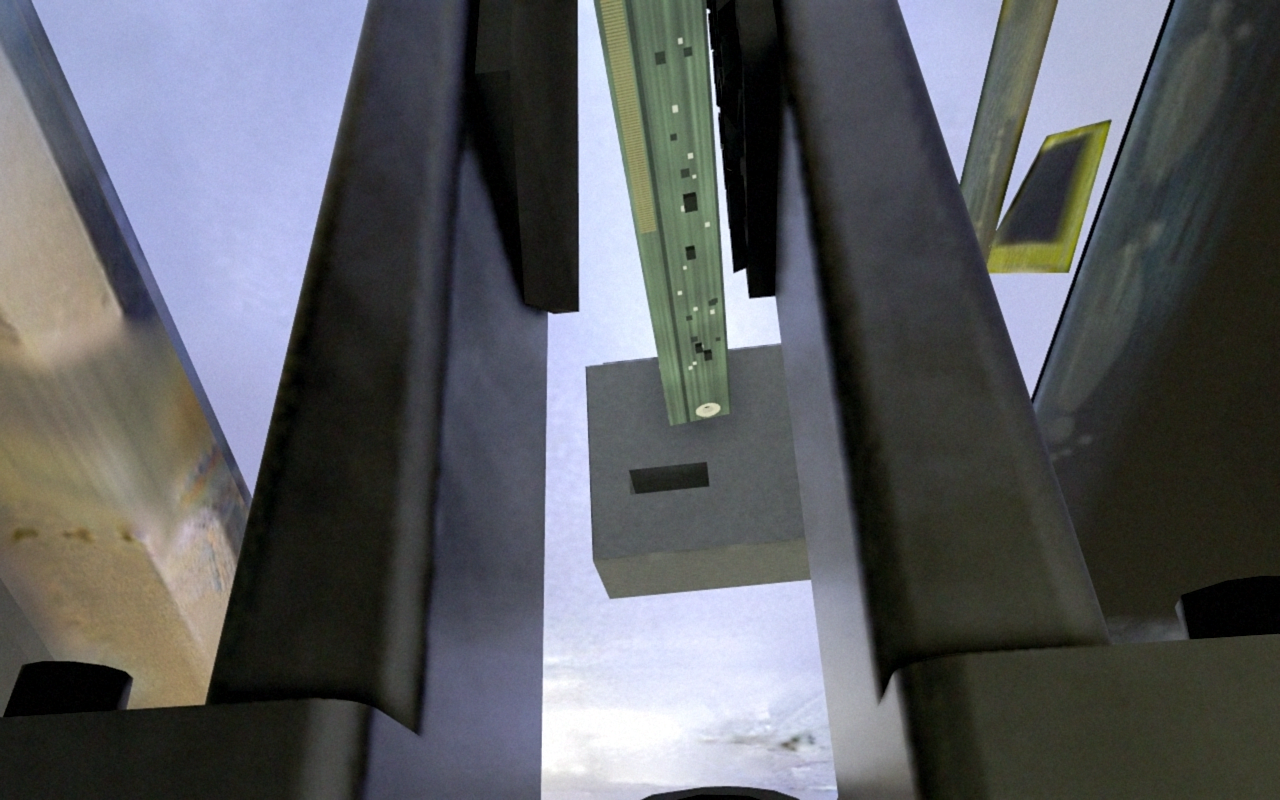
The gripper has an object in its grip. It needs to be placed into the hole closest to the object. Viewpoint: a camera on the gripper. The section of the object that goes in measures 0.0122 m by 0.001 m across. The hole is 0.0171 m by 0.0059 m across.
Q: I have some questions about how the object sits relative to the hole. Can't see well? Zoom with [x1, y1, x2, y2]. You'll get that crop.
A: [600, 310, 870, 580]
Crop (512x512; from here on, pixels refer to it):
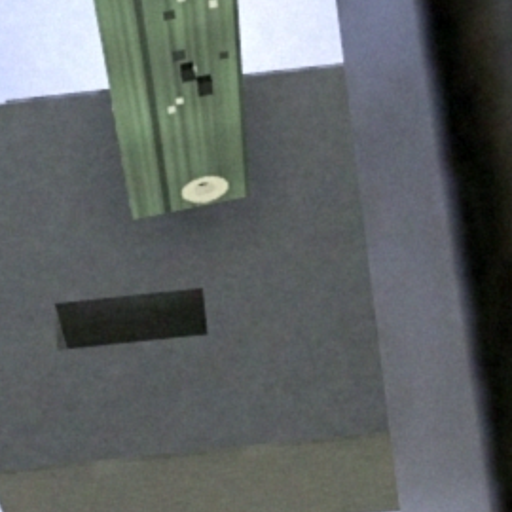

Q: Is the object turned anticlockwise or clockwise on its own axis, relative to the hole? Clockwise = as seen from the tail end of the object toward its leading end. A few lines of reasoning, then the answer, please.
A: Across its leading end, its midline runs from (132, 215) to (249, 192)
Matched to the hole, that would run from (131, 210) to (250, 197)
So it's rolled about 6° anticlockwise
So: anticlockwise

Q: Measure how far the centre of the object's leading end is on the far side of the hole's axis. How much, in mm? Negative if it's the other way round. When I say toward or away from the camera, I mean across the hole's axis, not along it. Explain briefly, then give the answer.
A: Leading end at (190, 203), hole at (130, 318)
Gap along the axis ≈ 23.6 mm
Pushed straight in, it lands at (203, 304)
Its miss has a component of 2.5 px further from the camera
Scale that way ≈ 8.0 px/mm
Offset = 2.5 / 8.0 = 0.3 mm
So: 0.3

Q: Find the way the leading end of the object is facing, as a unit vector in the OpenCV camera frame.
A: [0.11, 0.49, 0.86]
